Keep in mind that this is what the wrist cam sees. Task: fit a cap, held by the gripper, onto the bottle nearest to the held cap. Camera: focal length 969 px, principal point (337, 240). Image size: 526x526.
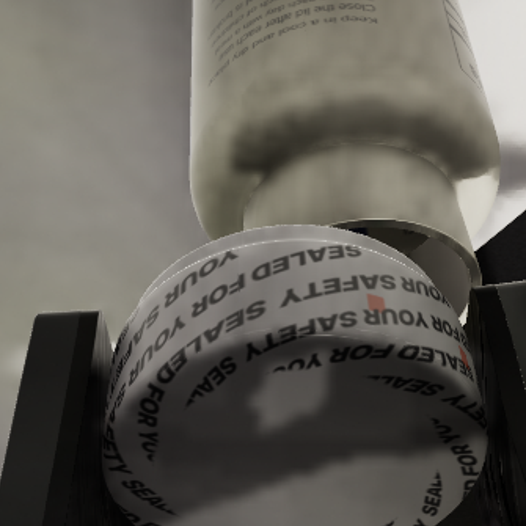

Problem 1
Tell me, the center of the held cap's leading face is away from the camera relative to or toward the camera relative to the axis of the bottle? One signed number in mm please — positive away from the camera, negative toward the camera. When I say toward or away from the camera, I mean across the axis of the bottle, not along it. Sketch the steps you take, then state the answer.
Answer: Leading end at (290, 346), bottle at (362, 302)
Gap along the axis ≈ 14.0 mm
Pushed straight on, it lands at (284, 254)
Its miss has a component of 54.8 px toward the camera
Scale that way ≈ 4.83 px/mm
Offset = 54.8 / 4.83 = 11.3 mm
Final answer: -11.3
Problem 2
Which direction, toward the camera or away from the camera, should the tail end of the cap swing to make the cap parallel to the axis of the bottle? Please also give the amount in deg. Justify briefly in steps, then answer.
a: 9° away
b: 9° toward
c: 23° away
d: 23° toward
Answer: If it were straight, the cap would be seen about 55° from end-on
It's seen about 46° from end-on
Its tail end leans 55 - 46 = 9° toward the camera, so its leading end points away from the camera
Final answer: a
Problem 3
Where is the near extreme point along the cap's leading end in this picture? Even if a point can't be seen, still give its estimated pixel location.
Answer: (273, 222)
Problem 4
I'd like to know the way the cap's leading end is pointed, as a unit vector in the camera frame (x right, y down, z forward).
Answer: [-0.09, -0.64, 0.76]
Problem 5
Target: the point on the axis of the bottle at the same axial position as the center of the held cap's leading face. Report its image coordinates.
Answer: (373, 391)
